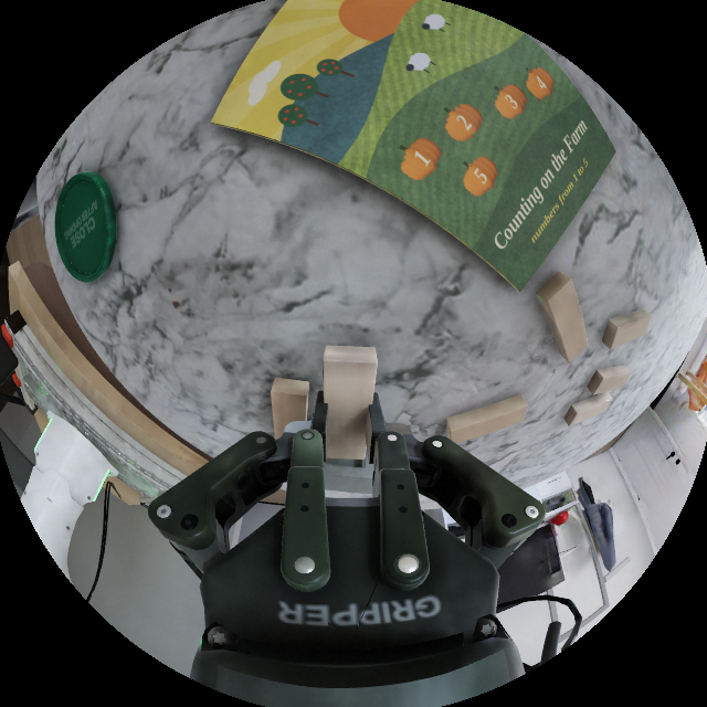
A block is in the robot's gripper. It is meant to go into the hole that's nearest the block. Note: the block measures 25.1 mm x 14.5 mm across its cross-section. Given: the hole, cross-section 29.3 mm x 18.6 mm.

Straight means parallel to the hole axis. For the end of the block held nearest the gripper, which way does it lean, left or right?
left
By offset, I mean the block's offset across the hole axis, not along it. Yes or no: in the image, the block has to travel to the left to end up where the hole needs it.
No
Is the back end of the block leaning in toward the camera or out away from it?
away
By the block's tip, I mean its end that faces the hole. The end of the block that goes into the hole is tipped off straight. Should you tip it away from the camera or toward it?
away
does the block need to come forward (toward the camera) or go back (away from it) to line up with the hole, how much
back, 6.7 mm
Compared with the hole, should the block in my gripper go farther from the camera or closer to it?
It should go farther from the camera.
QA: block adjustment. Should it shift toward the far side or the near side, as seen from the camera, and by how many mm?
Far side, 6.7 mm
